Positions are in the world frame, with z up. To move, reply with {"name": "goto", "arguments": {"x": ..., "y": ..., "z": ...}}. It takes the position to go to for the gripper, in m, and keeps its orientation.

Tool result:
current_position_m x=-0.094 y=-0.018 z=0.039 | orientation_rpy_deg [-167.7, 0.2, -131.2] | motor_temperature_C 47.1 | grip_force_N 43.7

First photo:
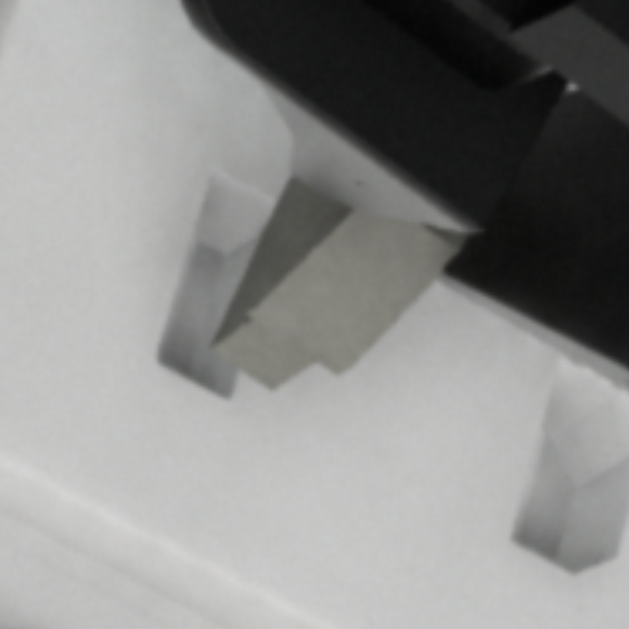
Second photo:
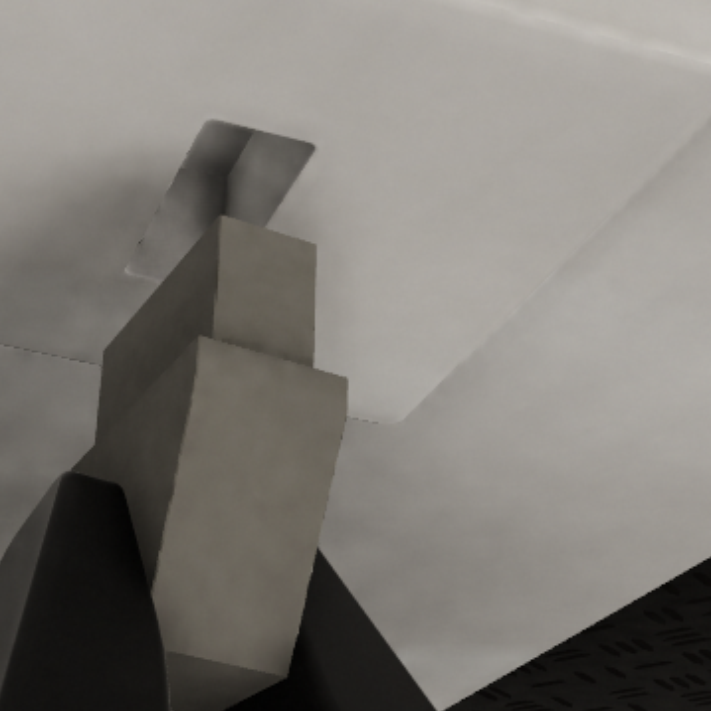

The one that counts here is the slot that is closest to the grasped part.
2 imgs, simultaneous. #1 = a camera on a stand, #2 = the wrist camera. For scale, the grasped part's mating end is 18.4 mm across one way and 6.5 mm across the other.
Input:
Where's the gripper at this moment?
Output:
x=-0.094 y=-0.018 z=0.039

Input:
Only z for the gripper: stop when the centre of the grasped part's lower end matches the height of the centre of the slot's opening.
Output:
{"name": "goto", "arguments": {"x": -0.094, "y": -0.018, "z": 0.030}}

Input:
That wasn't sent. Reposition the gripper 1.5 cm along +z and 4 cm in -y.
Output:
{"name": "goto", "arguments": {"x": -0.094, "y": -0.058, "z": 0.054}}
